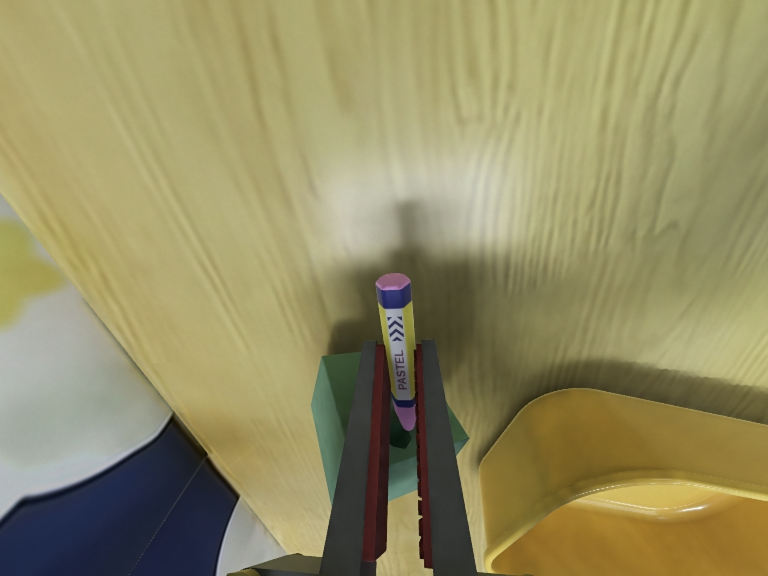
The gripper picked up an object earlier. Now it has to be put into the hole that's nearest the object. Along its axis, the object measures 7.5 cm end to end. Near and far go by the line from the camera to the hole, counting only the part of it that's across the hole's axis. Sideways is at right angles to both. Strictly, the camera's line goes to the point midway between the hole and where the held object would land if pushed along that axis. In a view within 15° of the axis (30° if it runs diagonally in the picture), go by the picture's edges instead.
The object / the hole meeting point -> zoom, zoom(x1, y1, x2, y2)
zoom(370, 360, 480, 470)
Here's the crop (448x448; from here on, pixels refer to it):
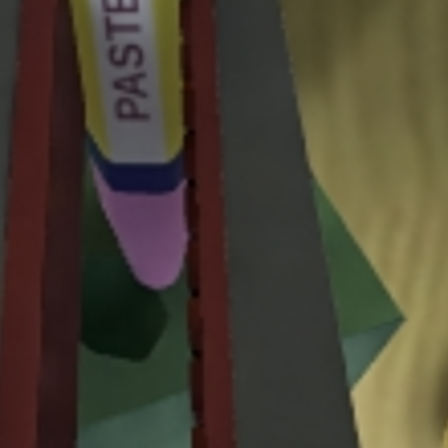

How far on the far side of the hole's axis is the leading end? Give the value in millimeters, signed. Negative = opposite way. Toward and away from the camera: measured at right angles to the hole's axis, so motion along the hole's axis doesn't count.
4.5

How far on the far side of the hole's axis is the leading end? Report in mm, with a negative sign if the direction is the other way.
4.5

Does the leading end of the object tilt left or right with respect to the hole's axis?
Right

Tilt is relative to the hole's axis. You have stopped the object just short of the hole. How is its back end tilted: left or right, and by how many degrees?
Left, 20°

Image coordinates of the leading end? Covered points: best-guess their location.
(157, 268)

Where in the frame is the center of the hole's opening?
(115, 305)

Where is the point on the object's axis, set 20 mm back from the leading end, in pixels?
(143, 146)

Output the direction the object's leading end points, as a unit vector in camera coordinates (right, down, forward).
[0.11, 0.88, 0.47]

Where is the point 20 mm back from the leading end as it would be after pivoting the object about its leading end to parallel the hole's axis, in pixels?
(218, 156)

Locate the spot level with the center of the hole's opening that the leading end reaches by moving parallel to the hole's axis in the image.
(148, 285)
